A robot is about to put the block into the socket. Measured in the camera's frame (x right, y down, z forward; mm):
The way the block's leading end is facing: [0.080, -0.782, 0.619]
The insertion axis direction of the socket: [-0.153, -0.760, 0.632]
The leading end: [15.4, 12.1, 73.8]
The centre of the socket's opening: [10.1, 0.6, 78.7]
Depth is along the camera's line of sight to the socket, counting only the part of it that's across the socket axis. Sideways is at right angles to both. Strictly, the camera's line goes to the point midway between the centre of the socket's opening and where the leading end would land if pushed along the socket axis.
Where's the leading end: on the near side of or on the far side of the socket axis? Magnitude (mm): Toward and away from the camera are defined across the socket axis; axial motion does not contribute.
4.4 mm to the far side
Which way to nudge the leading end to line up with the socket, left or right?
left
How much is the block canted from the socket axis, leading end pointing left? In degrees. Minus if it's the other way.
-13
